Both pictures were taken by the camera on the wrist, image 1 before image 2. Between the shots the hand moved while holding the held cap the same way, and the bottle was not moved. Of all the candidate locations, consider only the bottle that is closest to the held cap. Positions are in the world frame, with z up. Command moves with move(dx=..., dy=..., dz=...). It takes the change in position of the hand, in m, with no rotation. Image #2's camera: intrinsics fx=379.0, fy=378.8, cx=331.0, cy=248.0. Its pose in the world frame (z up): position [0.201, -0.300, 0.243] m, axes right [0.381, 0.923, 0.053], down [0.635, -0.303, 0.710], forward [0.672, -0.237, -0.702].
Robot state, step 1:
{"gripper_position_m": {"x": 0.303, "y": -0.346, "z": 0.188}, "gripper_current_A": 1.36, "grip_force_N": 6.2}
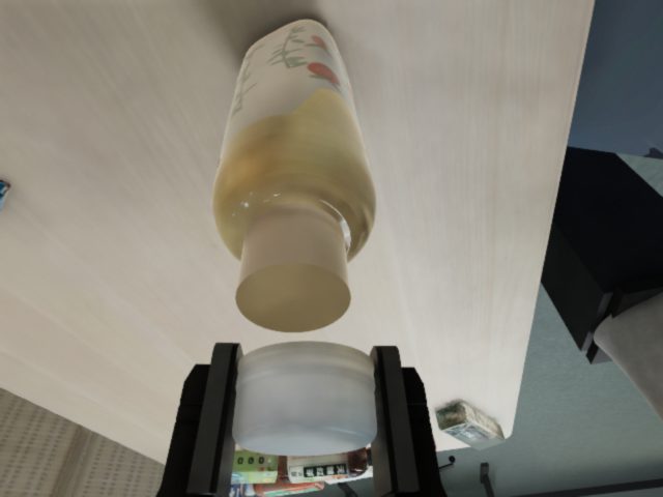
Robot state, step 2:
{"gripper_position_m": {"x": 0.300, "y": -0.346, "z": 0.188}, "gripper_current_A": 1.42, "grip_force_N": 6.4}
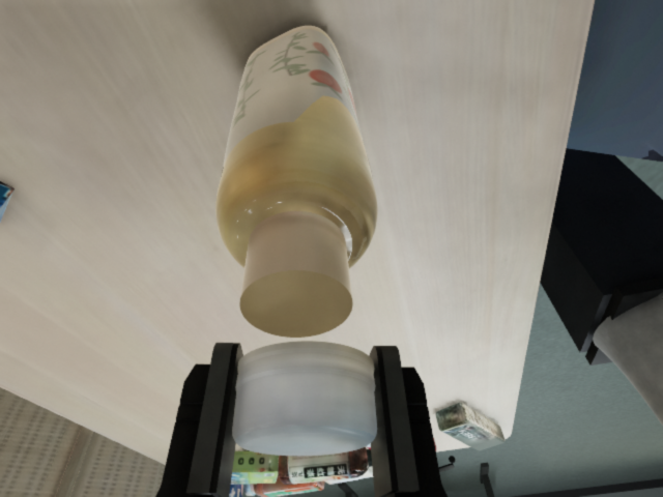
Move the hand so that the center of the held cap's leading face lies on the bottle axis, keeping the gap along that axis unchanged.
move(dx=-0.010, dy=0.002, dz=0.000)
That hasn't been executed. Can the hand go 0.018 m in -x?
move(dx=-0.018, dy=0.000, dz=0.000)
